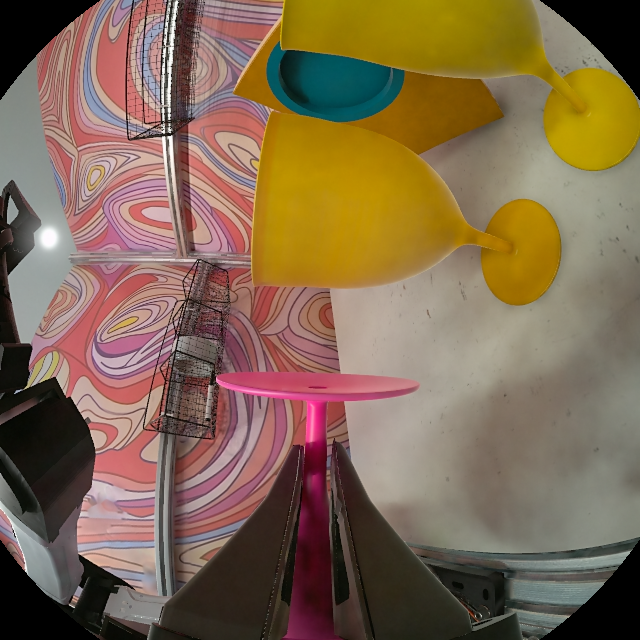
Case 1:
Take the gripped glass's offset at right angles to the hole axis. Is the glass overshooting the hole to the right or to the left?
left
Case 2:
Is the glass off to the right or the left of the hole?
It's off to the left.
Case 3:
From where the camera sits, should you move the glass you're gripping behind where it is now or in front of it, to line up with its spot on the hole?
Behind
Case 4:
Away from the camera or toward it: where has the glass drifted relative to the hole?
Toward it
